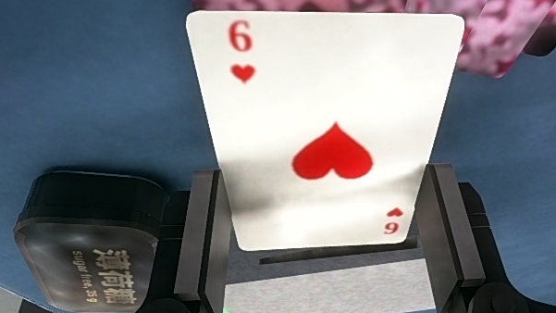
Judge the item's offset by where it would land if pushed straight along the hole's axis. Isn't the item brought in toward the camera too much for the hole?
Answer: Yes
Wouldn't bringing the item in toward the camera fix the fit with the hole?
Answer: No
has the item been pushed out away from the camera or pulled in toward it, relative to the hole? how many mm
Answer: pulled in toward the camera, 5.9 mm
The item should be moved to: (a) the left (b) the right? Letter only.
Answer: b
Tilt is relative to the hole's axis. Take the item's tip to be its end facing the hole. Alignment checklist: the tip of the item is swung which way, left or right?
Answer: left
